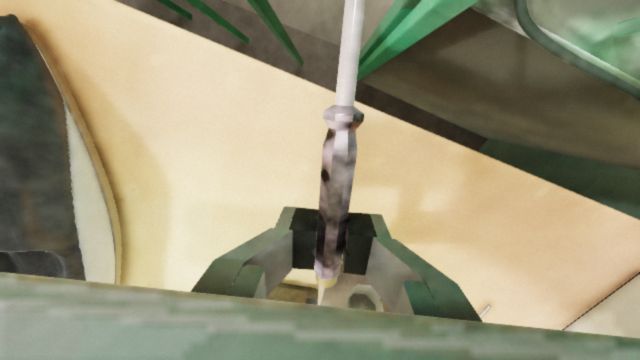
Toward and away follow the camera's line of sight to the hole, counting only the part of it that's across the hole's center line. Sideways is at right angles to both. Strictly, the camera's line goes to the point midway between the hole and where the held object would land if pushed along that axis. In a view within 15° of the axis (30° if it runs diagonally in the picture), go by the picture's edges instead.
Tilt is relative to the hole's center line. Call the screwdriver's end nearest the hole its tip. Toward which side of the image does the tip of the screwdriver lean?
Right
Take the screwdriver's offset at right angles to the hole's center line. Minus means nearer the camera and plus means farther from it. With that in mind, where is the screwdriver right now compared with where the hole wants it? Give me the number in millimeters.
+1.7 mm
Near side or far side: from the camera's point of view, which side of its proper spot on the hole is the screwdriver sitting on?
Far side
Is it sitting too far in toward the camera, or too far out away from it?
Too far out away from it
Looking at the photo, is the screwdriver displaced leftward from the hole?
Yes
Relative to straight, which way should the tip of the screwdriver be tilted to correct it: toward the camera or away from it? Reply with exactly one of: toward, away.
away
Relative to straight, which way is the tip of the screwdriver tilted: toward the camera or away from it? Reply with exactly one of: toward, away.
toward
